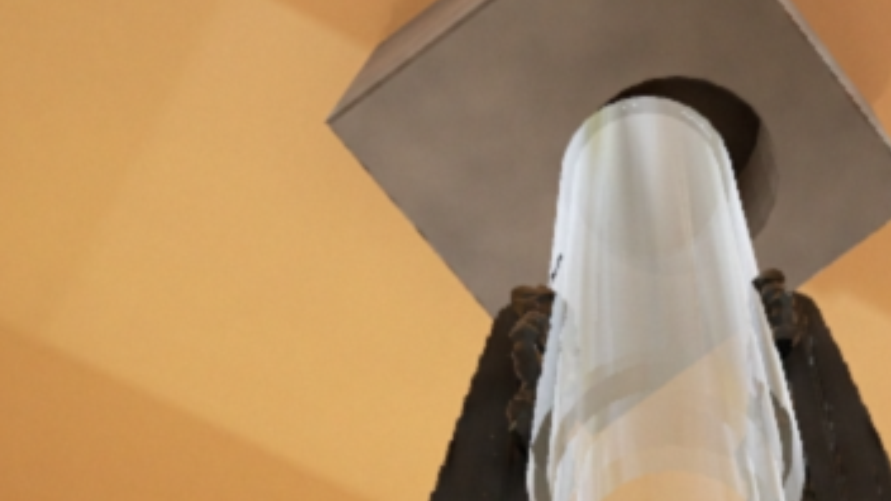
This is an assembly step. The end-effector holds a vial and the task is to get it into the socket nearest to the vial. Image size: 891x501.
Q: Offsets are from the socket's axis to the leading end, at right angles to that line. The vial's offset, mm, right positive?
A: -2.9 mm
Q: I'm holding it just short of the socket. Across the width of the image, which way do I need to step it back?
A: To the right.
